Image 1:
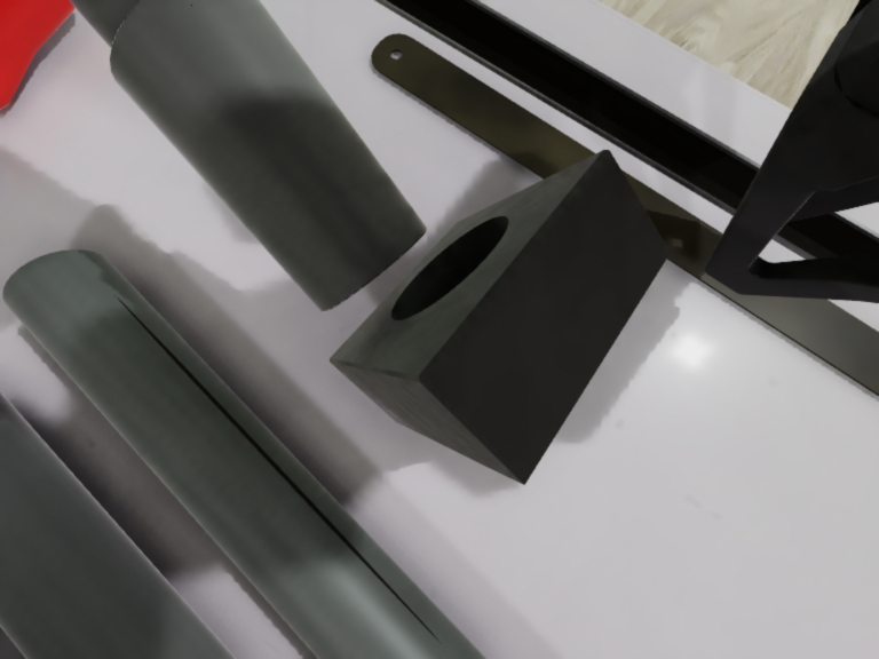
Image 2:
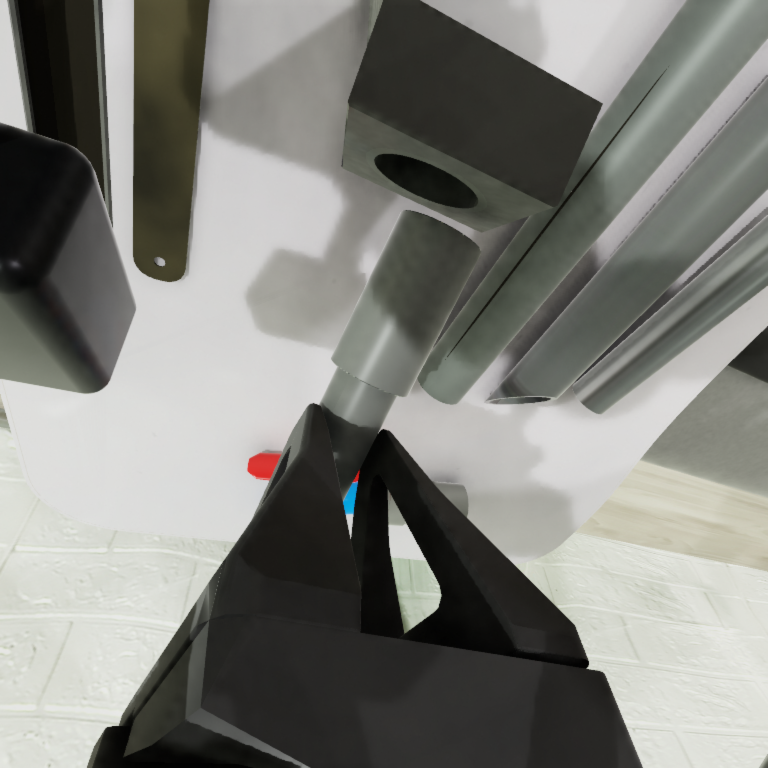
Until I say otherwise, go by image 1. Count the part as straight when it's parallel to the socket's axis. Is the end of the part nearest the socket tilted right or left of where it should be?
left
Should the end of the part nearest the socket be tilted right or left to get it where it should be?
right
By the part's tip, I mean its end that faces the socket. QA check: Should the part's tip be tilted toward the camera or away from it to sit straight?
The tip should be tilted 2° away from the camera.
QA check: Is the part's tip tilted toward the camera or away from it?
The tip is tilted 2° toward the camera.
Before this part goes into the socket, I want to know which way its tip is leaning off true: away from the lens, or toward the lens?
Toward the lens
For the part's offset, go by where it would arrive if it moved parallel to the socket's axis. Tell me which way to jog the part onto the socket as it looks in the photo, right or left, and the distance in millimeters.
Right, 11 millimeters
